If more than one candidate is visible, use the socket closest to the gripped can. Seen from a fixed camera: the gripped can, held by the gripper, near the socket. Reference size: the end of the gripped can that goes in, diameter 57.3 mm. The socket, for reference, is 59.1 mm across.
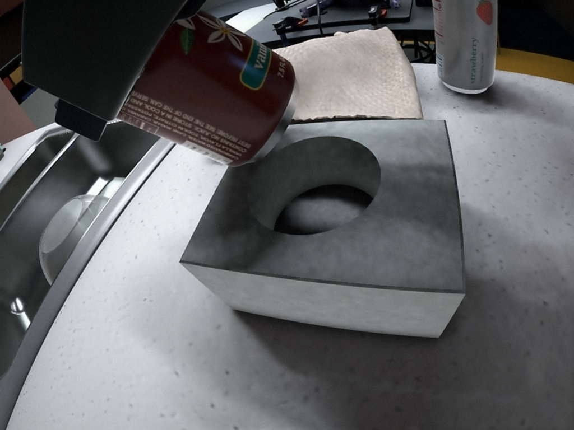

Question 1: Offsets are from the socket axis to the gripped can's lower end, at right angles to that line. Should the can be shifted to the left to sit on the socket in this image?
No
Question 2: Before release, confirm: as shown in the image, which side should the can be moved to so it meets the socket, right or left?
Right
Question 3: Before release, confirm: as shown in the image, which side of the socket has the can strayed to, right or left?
Left
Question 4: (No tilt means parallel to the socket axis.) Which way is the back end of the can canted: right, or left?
It's canted left.
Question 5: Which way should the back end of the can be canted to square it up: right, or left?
It should be canted right.
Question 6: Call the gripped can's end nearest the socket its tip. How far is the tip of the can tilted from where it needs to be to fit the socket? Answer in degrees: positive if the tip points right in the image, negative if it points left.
+36°
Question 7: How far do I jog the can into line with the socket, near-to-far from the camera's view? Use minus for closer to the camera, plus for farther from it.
-33 mm
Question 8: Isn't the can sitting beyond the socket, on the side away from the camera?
Yes
